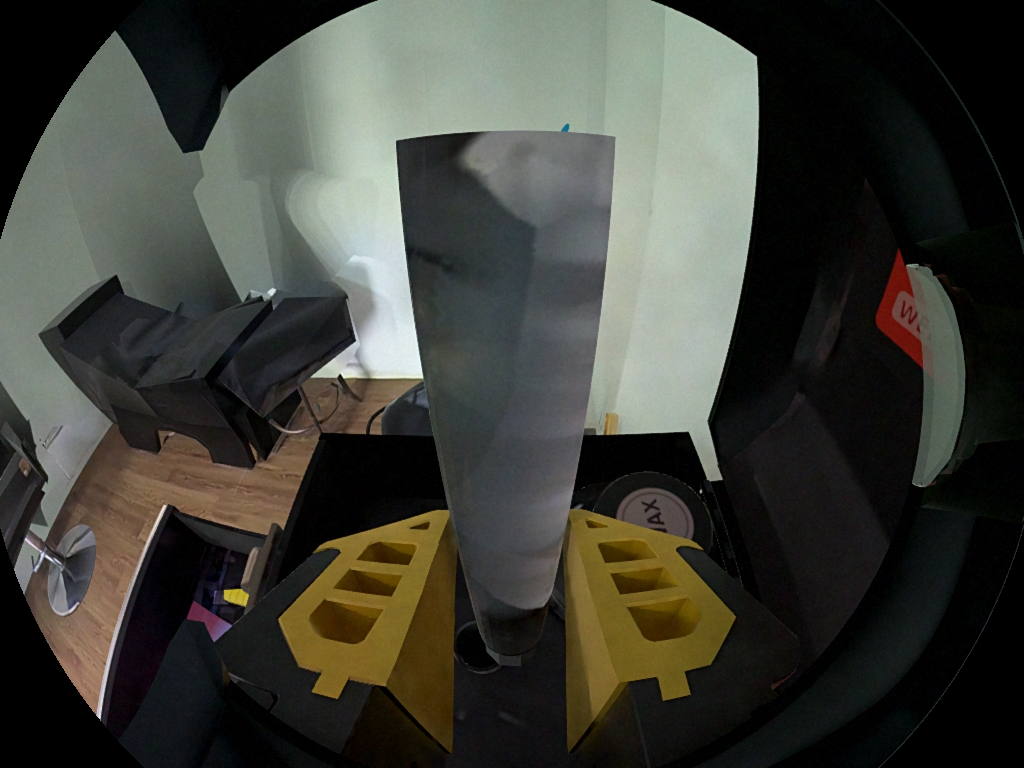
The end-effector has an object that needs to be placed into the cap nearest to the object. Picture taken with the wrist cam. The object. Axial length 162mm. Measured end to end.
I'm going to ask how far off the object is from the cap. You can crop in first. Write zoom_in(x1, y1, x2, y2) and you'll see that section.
zoom_in(410, 530, 630, 750)
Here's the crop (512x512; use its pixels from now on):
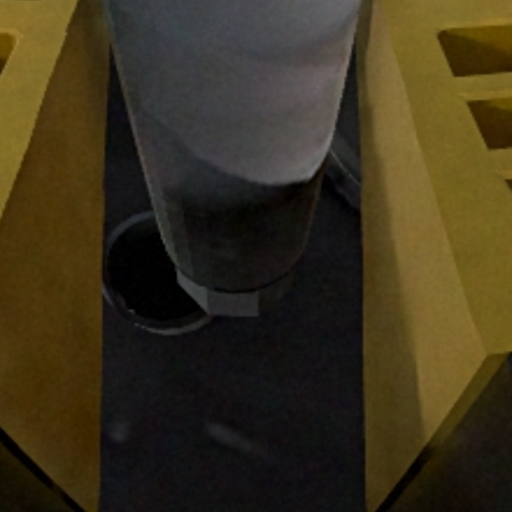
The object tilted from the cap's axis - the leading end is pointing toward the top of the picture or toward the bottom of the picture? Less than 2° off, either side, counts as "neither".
down
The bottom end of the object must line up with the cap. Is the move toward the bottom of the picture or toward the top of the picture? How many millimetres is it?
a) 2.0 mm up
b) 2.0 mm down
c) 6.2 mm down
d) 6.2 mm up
a
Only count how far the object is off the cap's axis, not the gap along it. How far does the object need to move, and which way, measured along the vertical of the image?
2.0 mm toward the top
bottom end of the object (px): [236, 267]
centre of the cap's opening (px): [162, 268]
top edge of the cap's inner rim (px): [164, 217]
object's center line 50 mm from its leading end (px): [233, 131]
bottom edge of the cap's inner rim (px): [160, 320]
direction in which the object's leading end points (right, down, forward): [0.01, 0.89, 0.46]
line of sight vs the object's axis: 22°
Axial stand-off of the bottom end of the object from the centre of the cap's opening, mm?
Unclear when looking along the axis: about 4 to 23 mm. A look from the side would settle it.
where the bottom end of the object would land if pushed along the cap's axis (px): [237, 279]
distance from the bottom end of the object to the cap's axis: 14.9 mm
